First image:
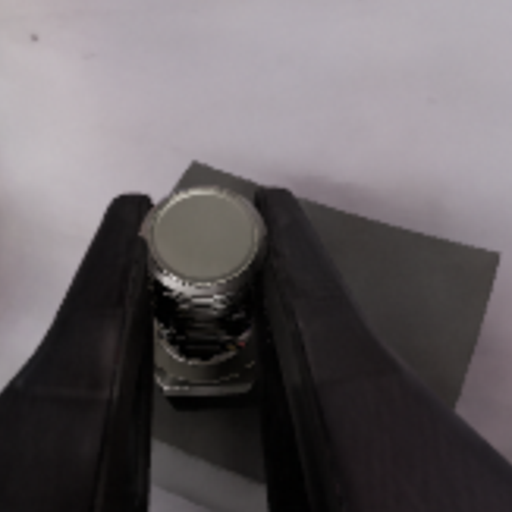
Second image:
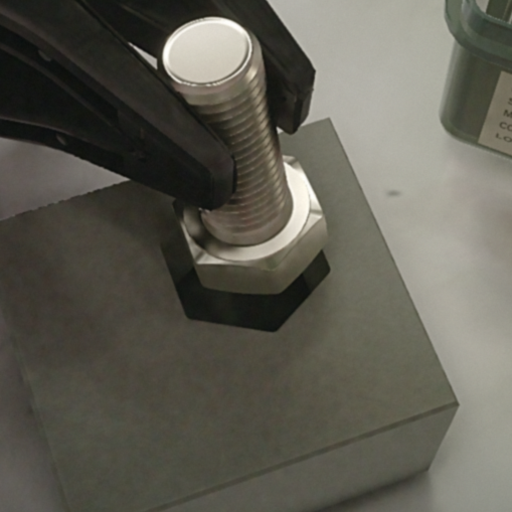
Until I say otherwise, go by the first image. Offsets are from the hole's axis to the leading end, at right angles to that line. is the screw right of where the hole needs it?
no
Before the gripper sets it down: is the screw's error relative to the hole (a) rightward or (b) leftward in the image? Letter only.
b
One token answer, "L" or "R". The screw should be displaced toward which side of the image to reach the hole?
R
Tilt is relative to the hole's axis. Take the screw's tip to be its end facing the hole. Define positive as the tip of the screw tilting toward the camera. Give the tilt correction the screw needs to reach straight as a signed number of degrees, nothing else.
11.1
